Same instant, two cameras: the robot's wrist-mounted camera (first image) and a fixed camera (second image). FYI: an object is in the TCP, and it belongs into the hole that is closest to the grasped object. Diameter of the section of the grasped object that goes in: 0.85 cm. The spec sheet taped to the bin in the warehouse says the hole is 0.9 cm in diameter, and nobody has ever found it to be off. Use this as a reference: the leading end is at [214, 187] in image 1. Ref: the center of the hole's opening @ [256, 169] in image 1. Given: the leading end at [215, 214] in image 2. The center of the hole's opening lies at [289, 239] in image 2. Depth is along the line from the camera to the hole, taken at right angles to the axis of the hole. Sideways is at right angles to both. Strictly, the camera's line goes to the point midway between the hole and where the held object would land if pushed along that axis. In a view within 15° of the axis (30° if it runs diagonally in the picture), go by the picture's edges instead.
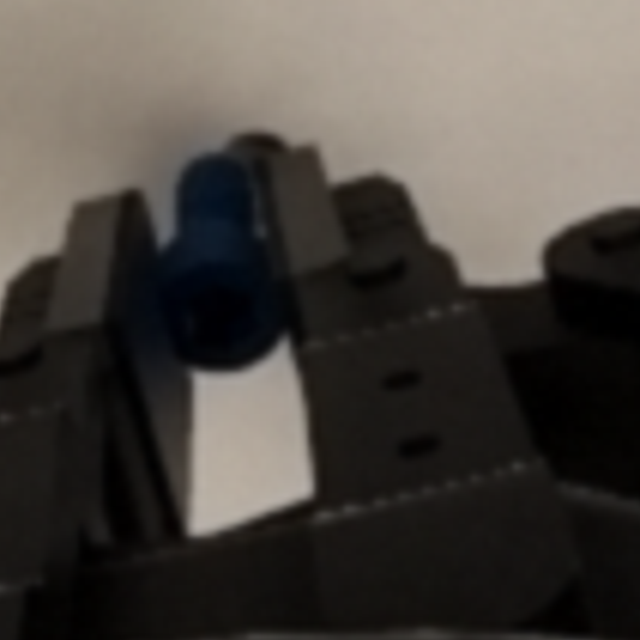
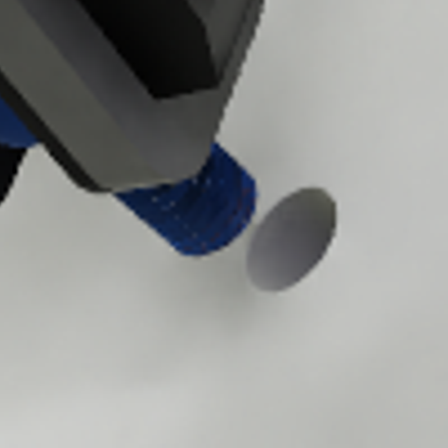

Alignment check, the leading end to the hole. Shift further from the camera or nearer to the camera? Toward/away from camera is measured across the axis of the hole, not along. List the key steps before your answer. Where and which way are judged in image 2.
Image 2: leading end at [215, 214], hole at [289, 239]
Image 1: leading end at [214, 187], hole at [256, 169]
Let g be the gap along the axis, d the offset away from image 2's camera, and s the offset downward in image 2
s ≈ 1.6 mm
In image 2 it looks 5.8 mm out along the axis: 0.79 g + 0.61 d = 5.8
In image 1 it looks -4.2 mm across the axis (right is positive): -0.97 d - 0.26 s = -4.2
Solving: g = 4.3 mm, d = 3.9 mm
Answer: nearer
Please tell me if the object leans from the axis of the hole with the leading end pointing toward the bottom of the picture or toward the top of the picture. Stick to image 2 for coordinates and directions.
down
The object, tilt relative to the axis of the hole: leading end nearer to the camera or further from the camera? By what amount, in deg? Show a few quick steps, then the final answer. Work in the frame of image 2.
If it were straight, the object would be seen about 55° from end-on
It's seen about 49° from end-on
Its rear end leans 55 - 49 = 6° nearer to the camera, so its leading end points further from the camera
Answer: further, 6°
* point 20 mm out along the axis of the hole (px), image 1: [242, 264]
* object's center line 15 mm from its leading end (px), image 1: [219, 255]
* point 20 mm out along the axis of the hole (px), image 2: [109, 112]
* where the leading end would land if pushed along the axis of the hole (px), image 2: [252, 239]
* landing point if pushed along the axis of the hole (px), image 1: [218, 168]
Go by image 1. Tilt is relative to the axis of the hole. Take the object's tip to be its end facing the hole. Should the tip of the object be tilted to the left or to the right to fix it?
The tip should be tilted to the right.
